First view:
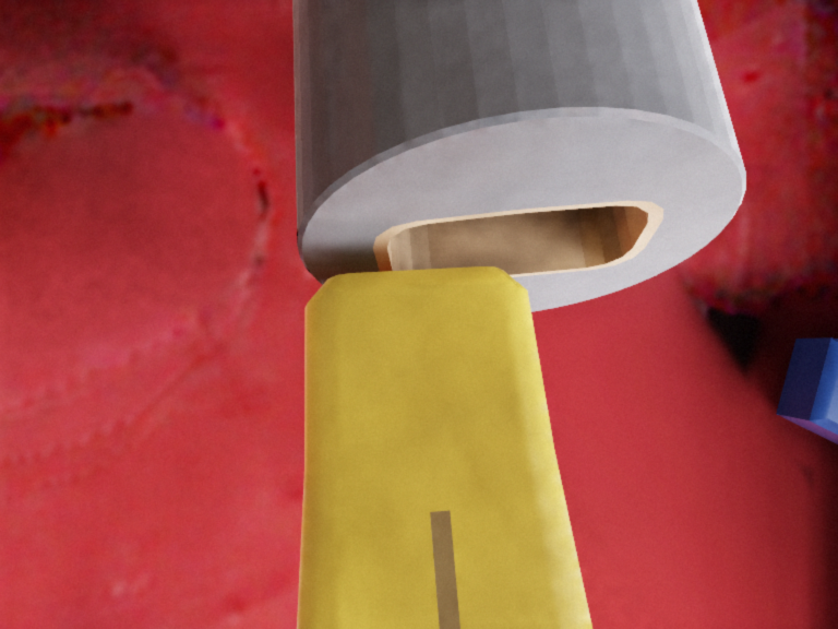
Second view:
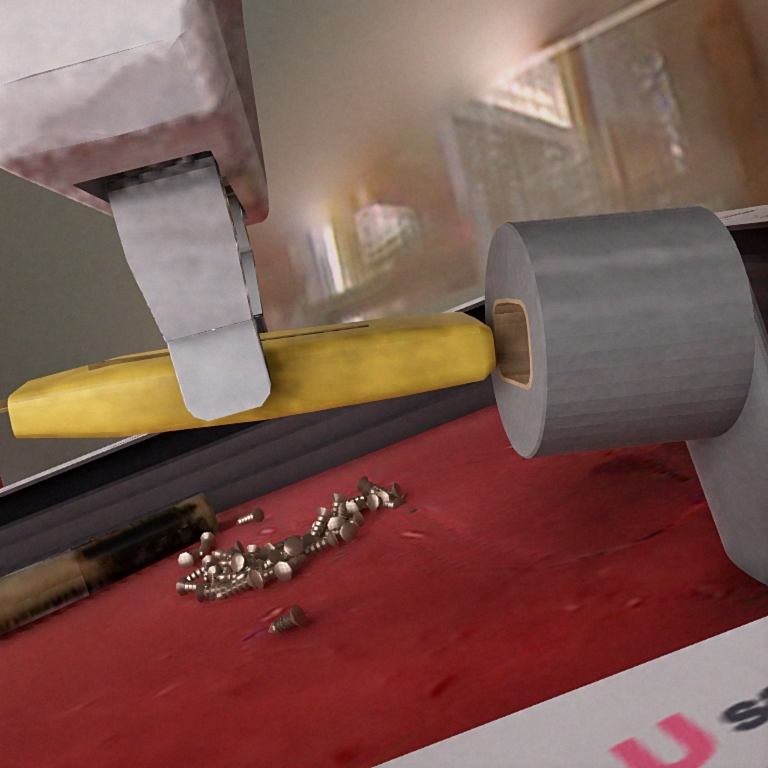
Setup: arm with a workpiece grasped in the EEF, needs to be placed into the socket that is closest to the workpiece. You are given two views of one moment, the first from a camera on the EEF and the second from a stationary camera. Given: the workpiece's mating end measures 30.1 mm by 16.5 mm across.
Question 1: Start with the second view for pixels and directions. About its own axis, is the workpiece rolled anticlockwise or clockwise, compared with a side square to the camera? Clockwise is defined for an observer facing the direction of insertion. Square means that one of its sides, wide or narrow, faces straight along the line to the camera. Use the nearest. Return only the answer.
Clockwise
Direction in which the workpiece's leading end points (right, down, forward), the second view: [0.99, -0.15, 0.08]
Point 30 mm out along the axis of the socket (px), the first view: (549, 492)
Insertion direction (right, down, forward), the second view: [0.99, -0.10, 0.09]
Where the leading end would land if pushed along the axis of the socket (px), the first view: (413, 258)
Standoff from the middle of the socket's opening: 3 mm
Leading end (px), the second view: (484, 342)
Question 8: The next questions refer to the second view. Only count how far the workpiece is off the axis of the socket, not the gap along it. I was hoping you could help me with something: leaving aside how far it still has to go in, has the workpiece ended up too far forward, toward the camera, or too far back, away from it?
back
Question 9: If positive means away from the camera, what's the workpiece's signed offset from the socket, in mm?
+13 mm
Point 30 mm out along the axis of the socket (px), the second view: (381, 354)
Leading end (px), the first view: (415, 283)
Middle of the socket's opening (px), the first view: (514, 247)
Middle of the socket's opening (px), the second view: (510, 341)
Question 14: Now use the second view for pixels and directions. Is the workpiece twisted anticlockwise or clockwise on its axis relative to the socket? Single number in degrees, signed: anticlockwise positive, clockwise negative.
-7
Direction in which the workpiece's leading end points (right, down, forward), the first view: [-0.07, -0.95, 0.29]
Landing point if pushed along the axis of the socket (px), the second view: (498, 341)
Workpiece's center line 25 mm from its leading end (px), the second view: (383, 357)
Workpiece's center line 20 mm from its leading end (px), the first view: (427, 444)
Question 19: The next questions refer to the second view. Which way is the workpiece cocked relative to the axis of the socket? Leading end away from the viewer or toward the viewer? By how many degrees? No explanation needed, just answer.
Toward, 1°
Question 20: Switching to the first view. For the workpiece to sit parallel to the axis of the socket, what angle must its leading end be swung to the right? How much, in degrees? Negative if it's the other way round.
-1
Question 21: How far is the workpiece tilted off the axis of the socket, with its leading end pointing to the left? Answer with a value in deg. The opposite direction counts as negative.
-1
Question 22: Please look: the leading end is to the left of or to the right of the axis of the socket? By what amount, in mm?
Left, 13 mm
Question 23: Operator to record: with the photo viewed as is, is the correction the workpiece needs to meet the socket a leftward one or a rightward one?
Rightward
